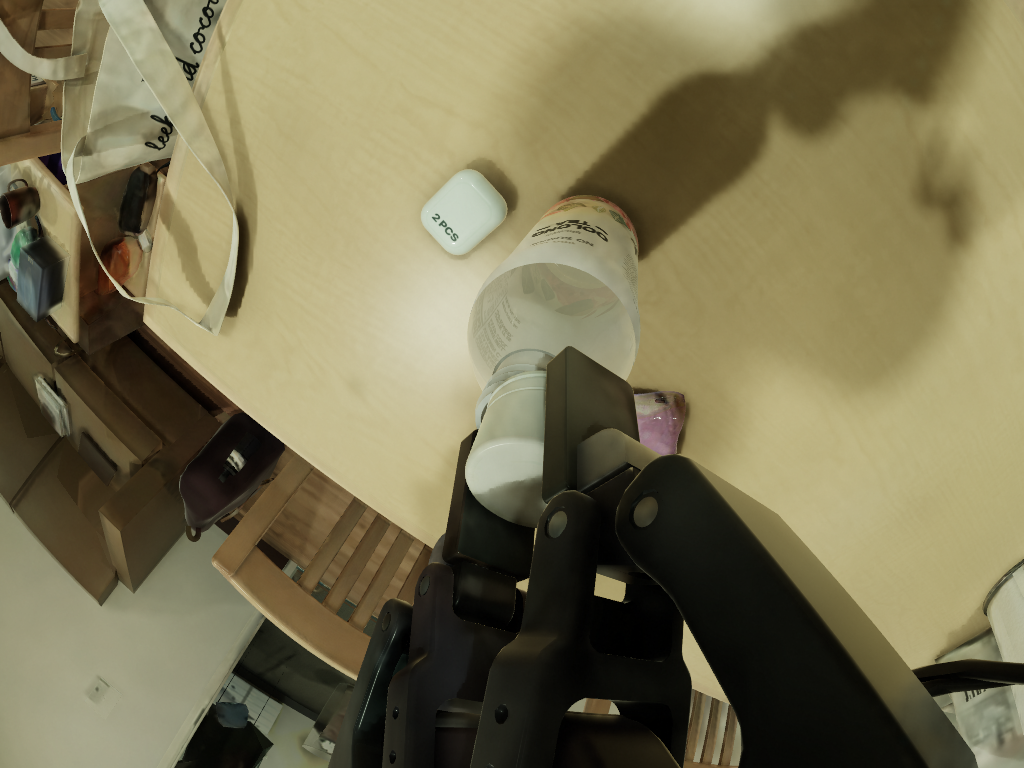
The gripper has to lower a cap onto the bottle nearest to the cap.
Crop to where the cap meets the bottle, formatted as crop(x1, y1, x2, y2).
crop(370, 260, 680, 570)
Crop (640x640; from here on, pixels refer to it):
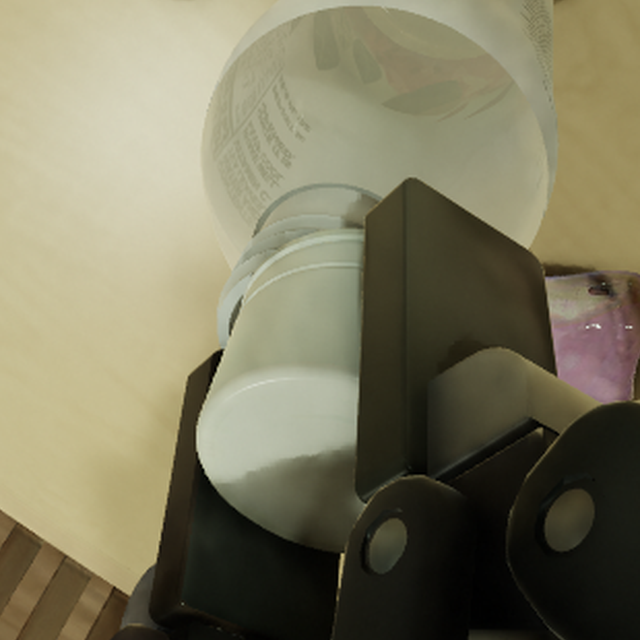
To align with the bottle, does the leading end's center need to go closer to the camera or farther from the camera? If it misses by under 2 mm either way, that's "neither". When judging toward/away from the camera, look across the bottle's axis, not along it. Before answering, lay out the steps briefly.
Leading end at (368, 332), bottle at (307, 343)
Gap along the axis ≈ 4.9 mm
Pushed straight on, it lands at (375, 310)
Its miss has a component of 53.7 px closer to the camera
Scale that way ≈ 6.13 px/mm
Offset = 53.7 / 6.13 = 8.8 mm
=> farther
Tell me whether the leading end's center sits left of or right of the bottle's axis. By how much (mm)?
right, 7.0 mm
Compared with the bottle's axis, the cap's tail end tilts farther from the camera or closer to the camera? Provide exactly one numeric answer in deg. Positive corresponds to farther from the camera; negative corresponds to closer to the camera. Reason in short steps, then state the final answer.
Leading end at (368, 332)
20 mm back along its center line: (336, 451)
If it were straight, that would be at (337, 437)
The difference has a component of 14.8 px farther from the camera
At about 6.67 px/mm, that's 14.8 / 6.67 = 2.2 mm
Its tail end leans asin(2.2 / 20) = 6° that way, so its leading end points closer to the camera
=> 6
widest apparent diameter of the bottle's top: 187 px
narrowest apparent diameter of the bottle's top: 146 px
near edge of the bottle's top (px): (331, 268)
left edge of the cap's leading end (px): (245, 292)
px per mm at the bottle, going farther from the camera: 5.9
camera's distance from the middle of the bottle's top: 13.3 cm
